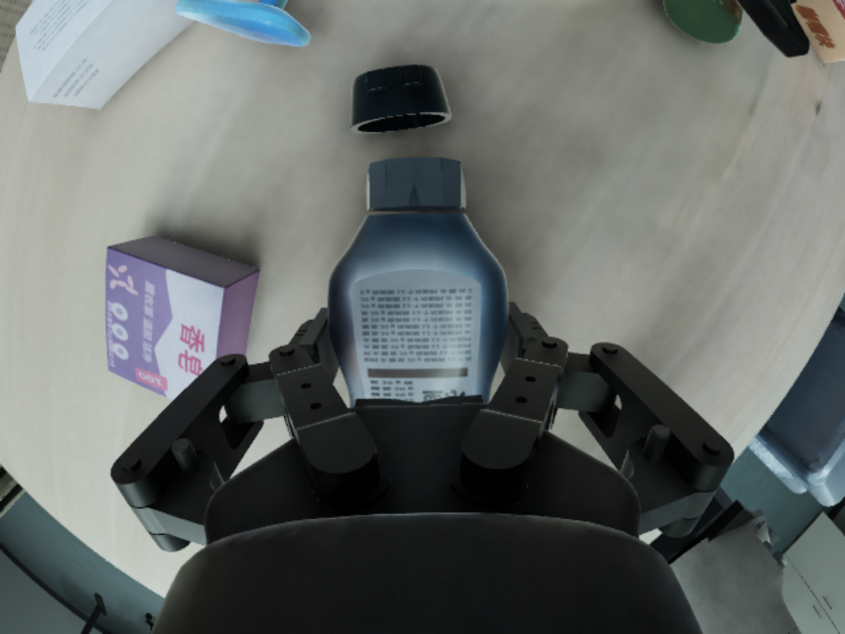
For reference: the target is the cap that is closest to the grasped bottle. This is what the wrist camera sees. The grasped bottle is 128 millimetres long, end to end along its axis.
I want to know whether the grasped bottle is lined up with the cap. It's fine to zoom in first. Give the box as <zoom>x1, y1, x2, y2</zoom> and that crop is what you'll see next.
<zoom>220, 40, 690, 510</zoom>
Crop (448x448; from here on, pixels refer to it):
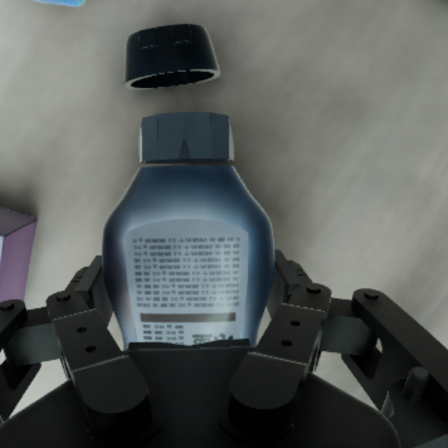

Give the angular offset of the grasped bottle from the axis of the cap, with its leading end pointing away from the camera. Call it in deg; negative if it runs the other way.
7

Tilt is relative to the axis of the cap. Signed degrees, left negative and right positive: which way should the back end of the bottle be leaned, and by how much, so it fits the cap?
+6°

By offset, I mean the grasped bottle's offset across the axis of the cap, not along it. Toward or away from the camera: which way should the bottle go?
Away from the camera

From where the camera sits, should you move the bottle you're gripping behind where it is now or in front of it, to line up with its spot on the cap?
Behind

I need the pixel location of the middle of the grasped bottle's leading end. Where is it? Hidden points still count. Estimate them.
[185, 119]

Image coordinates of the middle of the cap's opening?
[172, 79]

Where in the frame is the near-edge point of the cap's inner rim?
[170, 72]

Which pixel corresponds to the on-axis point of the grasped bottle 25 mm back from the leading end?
[186, 185]

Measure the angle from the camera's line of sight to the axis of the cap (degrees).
80

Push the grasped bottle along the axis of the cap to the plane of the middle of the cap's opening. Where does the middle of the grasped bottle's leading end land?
[179, 73]

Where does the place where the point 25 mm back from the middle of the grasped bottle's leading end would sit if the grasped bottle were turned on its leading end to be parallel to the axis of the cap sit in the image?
[193, 184]
